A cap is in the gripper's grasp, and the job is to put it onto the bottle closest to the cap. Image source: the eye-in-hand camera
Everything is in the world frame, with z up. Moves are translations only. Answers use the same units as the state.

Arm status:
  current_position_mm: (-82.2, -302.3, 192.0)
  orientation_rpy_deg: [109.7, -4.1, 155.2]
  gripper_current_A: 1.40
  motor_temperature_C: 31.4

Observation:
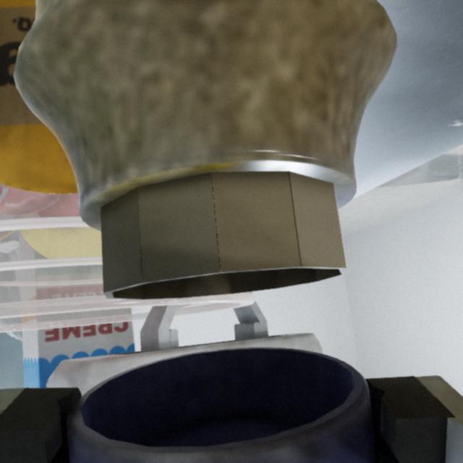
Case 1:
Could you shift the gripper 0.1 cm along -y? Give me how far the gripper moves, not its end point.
(0.0, -1.0, 0.0)
